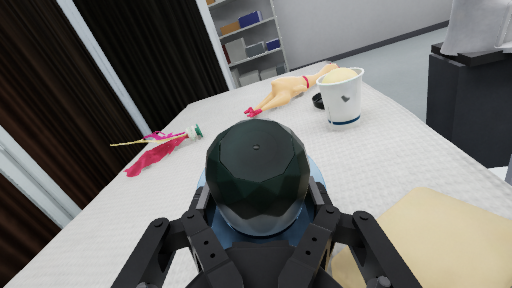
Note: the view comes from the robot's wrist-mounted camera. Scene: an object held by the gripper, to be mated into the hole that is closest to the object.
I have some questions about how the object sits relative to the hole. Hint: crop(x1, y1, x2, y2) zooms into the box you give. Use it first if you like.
crop(190, 110, 350, 270)
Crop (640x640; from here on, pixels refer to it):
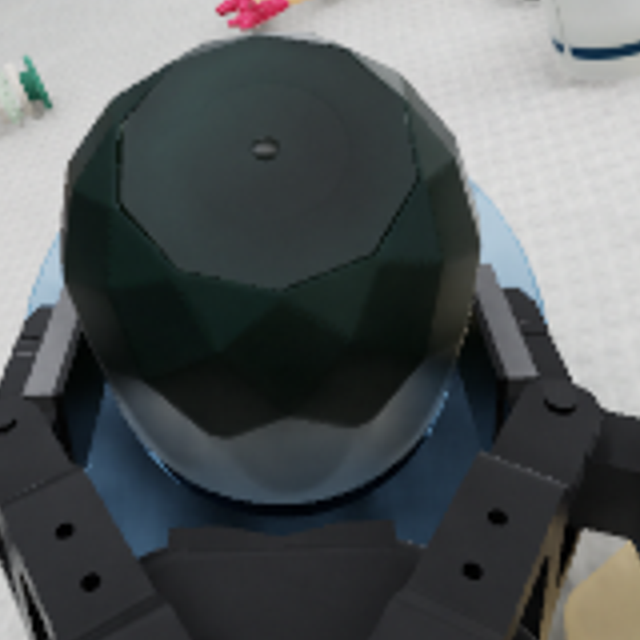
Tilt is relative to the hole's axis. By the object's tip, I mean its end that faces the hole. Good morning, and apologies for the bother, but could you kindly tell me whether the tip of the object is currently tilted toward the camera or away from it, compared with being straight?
Toward
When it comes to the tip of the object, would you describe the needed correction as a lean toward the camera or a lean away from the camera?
Away
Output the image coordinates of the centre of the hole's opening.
(281, 331)
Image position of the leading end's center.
(279, 315)
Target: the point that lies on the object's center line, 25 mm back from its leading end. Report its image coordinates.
(274, 265)
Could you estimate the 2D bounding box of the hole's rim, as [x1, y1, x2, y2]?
[112, 177, 452, 517]
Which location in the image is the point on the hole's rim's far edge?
(262, 178)
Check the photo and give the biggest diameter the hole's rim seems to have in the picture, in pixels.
341 px
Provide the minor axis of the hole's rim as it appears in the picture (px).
338 px
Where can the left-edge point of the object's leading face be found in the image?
(103, 337)
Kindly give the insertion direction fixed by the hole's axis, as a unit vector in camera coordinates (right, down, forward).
[0.05, 0.47, 0.88]
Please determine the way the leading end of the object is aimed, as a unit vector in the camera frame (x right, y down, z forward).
[0.05, 0.55, 0.83]
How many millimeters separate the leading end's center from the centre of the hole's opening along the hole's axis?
Can't tell exactly from this far: probably 0 to 18 mm. A closer look would settle it.
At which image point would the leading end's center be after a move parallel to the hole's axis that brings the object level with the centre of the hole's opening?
(281, 327)
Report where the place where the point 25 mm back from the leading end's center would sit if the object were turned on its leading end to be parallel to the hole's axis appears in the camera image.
(274, 278)
